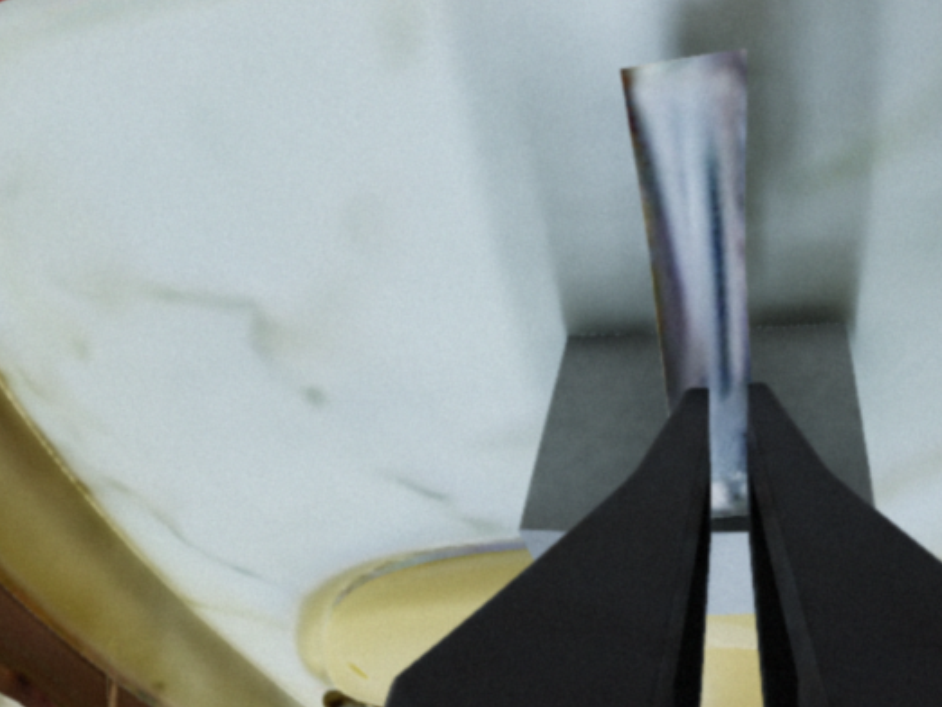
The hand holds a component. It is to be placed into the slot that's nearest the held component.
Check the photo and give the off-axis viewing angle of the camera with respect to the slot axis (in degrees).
34°

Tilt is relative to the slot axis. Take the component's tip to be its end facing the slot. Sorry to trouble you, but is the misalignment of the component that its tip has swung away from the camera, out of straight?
No

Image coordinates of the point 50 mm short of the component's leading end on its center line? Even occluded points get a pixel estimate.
x=699, y=269

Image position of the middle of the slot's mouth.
x=722, y=506

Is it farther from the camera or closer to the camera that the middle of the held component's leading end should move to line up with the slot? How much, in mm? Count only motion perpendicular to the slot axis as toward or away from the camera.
Farther, 5 mm

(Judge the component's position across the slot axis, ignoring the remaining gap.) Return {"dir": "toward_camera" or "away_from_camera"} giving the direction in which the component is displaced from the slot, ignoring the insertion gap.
{"dir": "toward_camera"}

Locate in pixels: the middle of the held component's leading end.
x=721, y=519

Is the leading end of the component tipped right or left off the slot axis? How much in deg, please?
Left, 2°

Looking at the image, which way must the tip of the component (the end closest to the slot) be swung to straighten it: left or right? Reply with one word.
right

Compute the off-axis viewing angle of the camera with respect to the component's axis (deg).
45°

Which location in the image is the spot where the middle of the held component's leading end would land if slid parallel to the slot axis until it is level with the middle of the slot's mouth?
x=722, y=527
